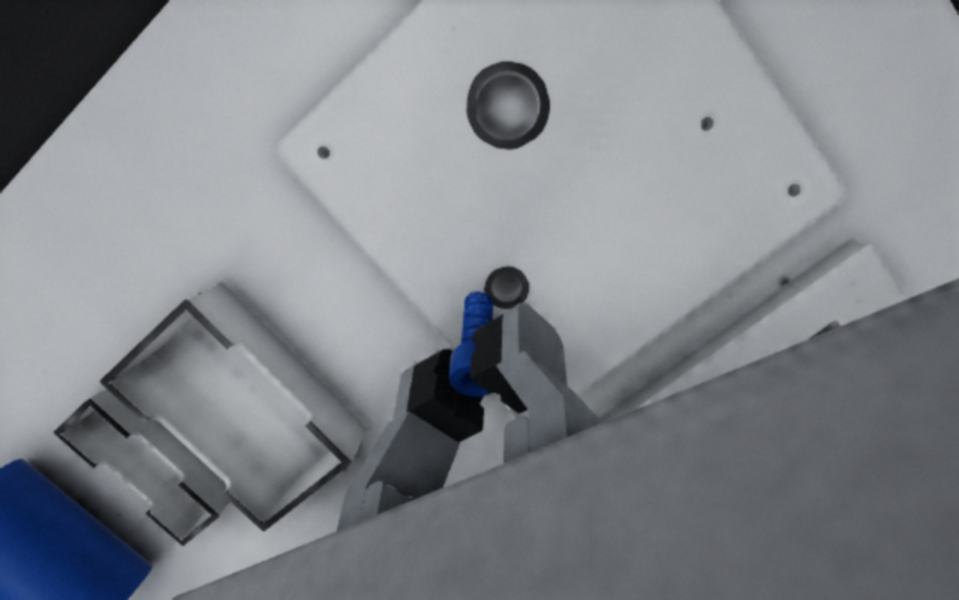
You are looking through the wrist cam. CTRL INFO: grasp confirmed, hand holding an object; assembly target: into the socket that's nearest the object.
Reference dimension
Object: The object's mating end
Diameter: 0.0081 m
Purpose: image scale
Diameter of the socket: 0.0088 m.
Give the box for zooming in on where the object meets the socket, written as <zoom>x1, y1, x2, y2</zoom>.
<zoom>360, 200, 520, 360</zoom>
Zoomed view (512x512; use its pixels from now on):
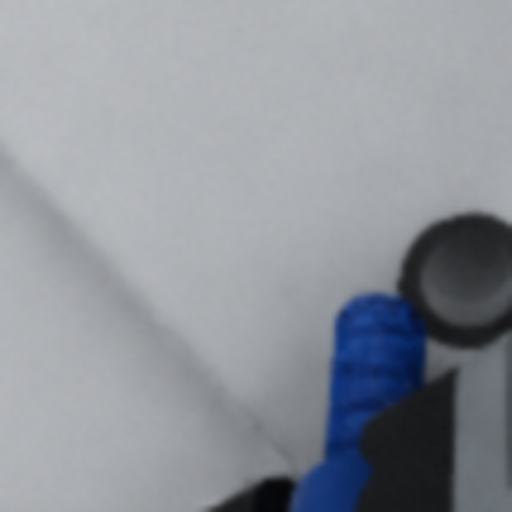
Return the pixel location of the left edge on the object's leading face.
(334, 325)
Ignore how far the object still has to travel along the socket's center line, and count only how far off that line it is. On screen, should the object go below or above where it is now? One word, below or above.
above
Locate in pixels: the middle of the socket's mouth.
(469, 282)
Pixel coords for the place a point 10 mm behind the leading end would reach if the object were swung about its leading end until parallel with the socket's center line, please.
(376, 359)
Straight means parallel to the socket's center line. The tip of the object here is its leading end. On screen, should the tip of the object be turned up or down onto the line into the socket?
down
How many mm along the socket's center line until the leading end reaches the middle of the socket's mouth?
Hard to tell when looking along the axis: roughly 0 to 10 mm. A side view would help.
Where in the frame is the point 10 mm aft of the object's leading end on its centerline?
(376, 408)
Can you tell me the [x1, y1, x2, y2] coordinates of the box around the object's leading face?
[335, 292, 426, 358]
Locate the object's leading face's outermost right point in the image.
(427, 326)
